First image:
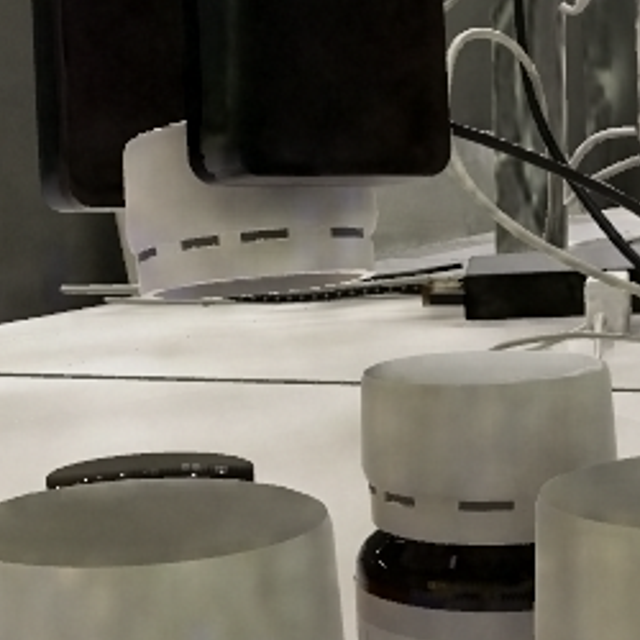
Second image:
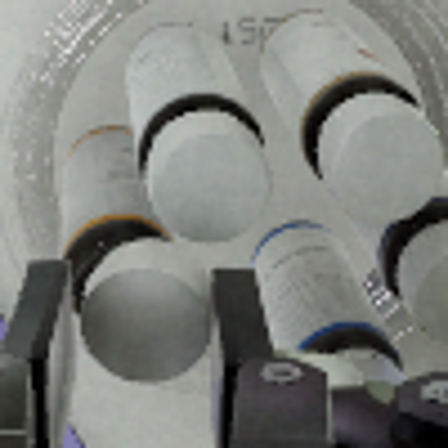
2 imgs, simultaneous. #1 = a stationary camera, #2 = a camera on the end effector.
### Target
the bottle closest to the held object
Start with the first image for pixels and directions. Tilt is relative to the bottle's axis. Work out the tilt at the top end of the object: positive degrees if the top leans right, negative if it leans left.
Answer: -2°
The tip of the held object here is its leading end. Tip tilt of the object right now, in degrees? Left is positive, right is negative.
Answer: -2°
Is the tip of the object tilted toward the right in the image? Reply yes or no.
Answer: yes
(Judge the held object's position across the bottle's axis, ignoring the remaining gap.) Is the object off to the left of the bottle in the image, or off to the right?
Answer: It's off to the right.
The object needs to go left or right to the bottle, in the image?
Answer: Left
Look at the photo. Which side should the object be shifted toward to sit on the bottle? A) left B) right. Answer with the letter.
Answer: A
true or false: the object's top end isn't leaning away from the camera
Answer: false
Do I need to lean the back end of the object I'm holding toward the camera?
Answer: Yes.
